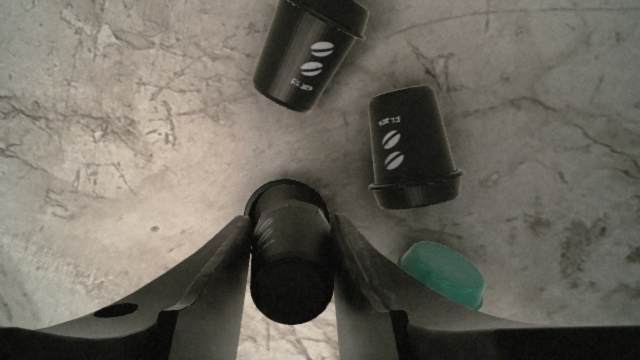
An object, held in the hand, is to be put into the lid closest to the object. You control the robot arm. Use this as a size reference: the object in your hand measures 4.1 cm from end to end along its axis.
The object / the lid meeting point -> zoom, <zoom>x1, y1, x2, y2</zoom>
<zoom>220, 130, 380, 290</zoom>
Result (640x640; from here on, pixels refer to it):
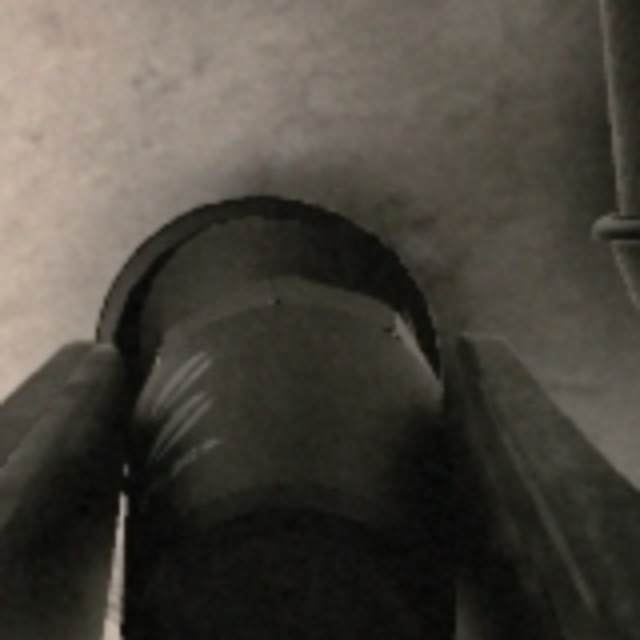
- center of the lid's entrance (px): [266, 367]
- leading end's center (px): [292, 418]
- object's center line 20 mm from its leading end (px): [290, 516]
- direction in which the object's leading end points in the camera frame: [-0.05, -0.30, 0.95]
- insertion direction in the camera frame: [0.03, -0.21, 0.98]
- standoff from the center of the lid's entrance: 10 mm
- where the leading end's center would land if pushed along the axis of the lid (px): [302, 384]
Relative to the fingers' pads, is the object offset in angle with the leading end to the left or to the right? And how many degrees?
1 degree left
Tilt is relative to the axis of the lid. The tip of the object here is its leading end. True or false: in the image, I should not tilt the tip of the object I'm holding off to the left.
True
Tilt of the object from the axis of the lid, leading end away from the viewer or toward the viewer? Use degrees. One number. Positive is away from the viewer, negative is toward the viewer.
-3
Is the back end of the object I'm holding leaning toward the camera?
No.
